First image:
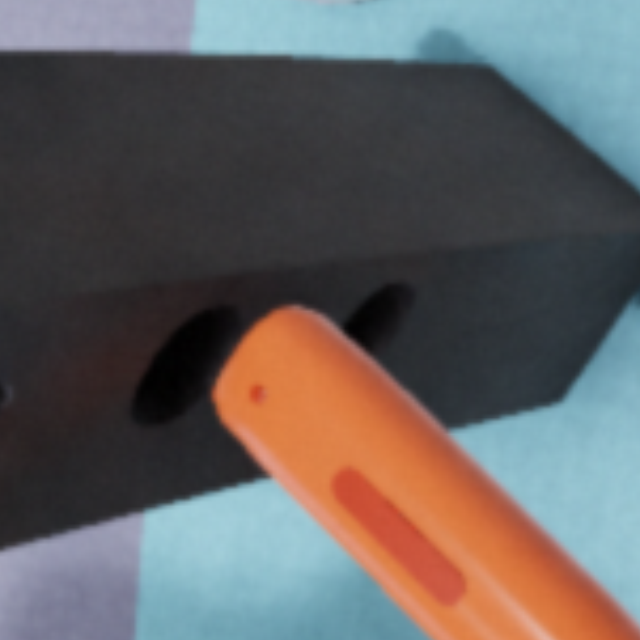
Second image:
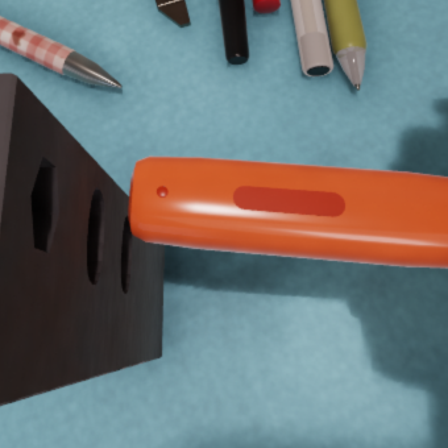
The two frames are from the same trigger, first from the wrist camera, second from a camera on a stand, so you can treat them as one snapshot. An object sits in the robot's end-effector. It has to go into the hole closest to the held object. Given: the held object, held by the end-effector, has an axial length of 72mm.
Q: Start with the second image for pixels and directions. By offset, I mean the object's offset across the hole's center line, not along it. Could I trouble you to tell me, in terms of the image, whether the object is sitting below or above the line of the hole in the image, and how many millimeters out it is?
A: Above, 7 mm

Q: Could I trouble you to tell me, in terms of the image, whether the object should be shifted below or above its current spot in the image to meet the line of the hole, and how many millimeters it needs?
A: Below, 7 mm

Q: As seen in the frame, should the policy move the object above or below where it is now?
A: Below

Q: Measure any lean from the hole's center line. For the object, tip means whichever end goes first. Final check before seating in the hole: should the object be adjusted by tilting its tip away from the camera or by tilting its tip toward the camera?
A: It should be adjusted by tilting its tip 3° away from the camera.

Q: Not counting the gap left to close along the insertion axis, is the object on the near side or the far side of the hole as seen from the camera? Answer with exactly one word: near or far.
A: far

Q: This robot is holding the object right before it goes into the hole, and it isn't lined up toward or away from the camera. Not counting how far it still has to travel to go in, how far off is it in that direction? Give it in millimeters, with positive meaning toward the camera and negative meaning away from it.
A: -2 mm

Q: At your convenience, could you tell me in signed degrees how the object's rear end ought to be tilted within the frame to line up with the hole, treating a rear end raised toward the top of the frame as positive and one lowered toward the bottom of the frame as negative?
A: +3°

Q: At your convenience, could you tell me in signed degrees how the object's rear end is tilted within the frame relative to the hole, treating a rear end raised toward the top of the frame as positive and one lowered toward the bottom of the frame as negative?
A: -3°
